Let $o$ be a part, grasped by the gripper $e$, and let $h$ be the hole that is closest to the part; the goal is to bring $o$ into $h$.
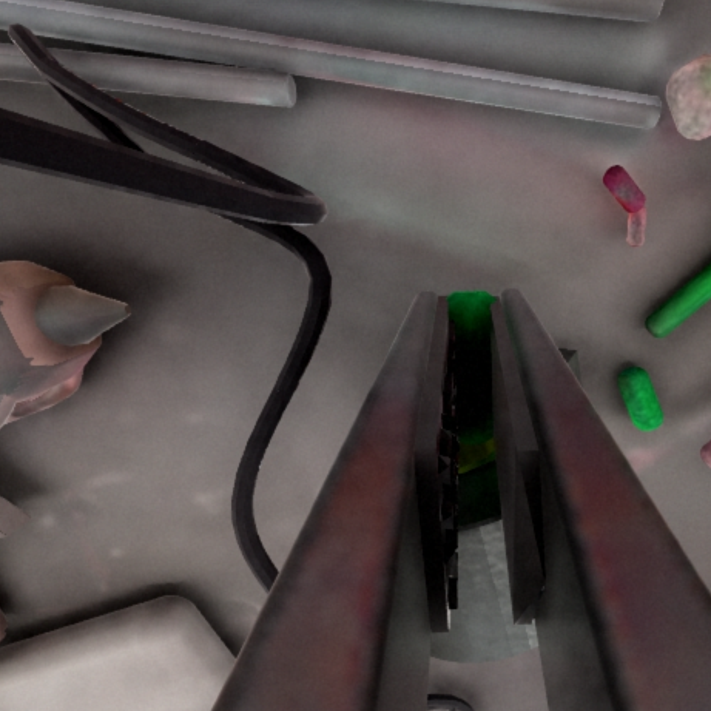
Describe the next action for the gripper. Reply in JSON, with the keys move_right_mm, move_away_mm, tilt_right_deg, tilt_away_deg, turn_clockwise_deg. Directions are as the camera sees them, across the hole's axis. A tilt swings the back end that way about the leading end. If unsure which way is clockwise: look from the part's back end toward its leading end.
{"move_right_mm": -3.0, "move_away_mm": 3.6, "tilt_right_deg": -11, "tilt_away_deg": -7, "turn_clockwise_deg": 0}
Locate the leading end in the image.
[474, 438]
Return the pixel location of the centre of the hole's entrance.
[460, 445]
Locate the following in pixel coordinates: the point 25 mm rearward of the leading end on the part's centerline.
[470, 311]
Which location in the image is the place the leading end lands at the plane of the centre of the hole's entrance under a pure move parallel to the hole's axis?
[477, 449]
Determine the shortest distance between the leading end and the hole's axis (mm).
5 mm
